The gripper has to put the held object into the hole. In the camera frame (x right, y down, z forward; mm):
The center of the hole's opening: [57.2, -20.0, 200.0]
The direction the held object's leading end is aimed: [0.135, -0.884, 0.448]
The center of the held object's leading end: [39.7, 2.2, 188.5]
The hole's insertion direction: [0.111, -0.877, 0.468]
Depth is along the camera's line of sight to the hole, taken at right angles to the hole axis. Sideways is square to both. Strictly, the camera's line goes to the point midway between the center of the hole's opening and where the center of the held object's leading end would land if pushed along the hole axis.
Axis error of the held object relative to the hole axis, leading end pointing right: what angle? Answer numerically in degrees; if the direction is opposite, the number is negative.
2
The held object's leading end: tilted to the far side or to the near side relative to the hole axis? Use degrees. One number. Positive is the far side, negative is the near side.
-1
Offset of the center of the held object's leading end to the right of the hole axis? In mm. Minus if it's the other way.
-14.4
